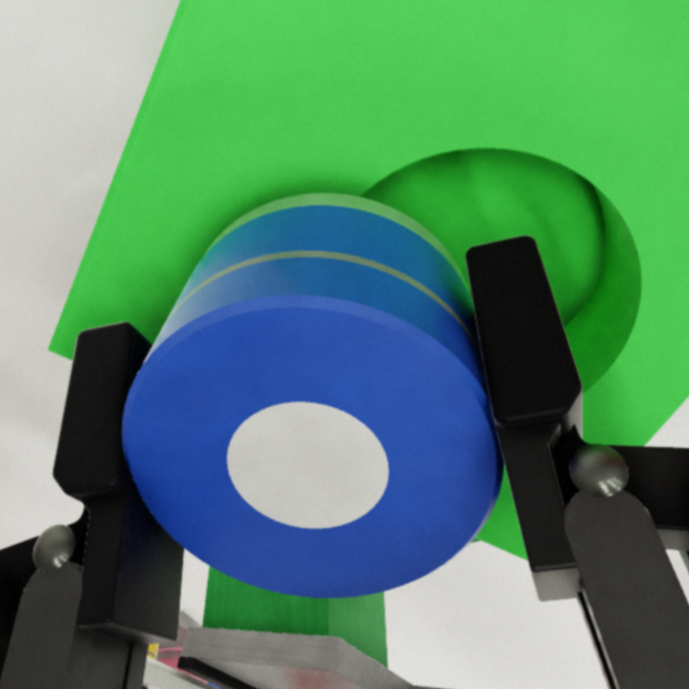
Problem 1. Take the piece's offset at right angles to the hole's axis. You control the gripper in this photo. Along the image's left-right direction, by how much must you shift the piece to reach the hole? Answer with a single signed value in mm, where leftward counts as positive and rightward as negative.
-20 mm
